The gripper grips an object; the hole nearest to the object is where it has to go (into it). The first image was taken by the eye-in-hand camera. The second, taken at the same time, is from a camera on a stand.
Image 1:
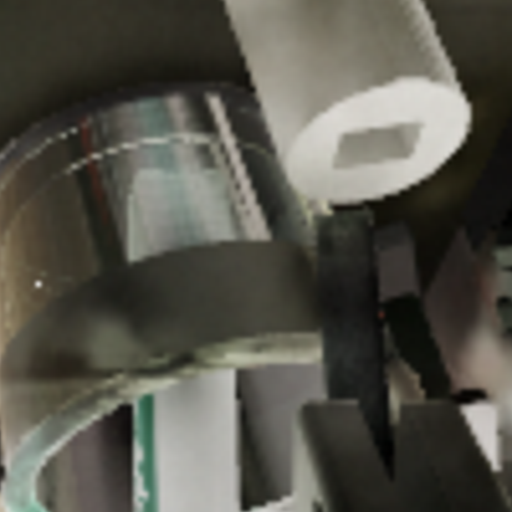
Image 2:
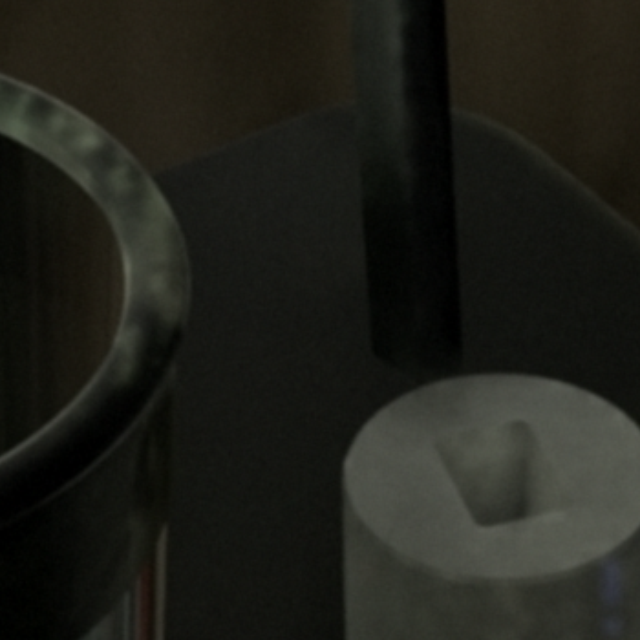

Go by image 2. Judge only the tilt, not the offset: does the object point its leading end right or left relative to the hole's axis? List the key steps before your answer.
Leading end at x=417, y=366
20 mm back along its center line: x=403, y=123
If it were straight, that would be at x=416, y=154
The difference has a component of 14.0 px left
At about 13.57 px/mm, that's 14.0 / 13.57 = 1.0 mm
Its back end leans asin(1.0 / 20) = 3° that way, so its leading end points right
Answer: right
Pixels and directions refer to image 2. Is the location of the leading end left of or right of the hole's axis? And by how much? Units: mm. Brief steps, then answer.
Leading end at x=417, y=366, hole at x=502, y=472
Gap along the axis ≈ 7.2 mm
Pushed straight in, it lands at x=417, y=438
Its miss has a component of 84.7 px left
Scale that way ≈ 12.87 px/mm
Offset = 84.7 / 12.87 = 6.6 mm
Answer: left, 6.6 mm
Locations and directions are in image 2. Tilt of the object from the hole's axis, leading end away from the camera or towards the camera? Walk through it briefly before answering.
If it were straight, the object would be seen about 51° from end-on
It's seen about 64° from end-on
Its back end leans 64 - 51 = 13° away from the camera, so its leading end points towards the camera
Answer: towards
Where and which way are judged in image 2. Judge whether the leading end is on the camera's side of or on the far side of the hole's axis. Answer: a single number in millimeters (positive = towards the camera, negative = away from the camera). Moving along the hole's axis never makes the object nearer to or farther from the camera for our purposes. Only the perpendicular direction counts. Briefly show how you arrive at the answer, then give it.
Image 2: leading end at x=417, y=366, hole at x=502, y=472
Image 1: leading end at x=343, y=219, hole at x=377, y=145
Let g be the gap along the axis, d the offset away from image 2's camera, and s the offset to the right in image 2
s ≈ -6.6 mm
In image 2 it looks 8.1 mm out along the axis: 0.76 g + 0.65 d + 0.01 s = 8.1
In image 1 it looks 7.2 mm out along the axis: 0.83 g - 0.37 d - 0.41 s = 7.2
Solving: g = 7.2 mm, d = 4.1 mm
Answer: -4.1
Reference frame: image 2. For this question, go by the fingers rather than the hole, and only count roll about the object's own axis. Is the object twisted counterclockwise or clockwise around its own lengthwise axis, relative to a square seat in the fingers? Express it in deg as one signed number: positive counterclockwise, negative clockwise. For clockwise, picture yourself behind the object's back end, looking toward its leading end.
12
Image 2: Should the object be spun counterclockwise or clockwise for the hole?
Clockwise
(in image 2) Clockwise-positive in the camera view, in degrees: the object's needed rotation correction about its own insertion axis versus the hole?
13°
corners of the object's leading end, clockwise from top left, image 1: x=312, y=212, x=371, y=206, x=373, y=226, x=315, y=231
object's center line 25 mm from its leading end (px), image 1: x=356, y=387
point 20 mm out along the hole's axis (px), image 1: x=427, y=272
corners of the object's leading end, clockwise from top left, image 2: x=369, y=356, x=415, y=342, x=466, y=376, x=419, y=390
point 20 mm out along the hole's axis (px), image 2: x=505, y=268
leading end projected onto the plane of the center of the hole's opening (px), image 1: x=326, y=175
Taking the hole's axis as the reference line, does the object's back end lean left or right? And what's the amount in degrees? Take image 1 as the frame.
left, 12°
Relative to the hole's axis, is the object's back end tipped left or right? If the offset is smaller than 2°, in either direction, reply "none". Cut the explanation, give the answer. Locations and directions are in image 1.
left
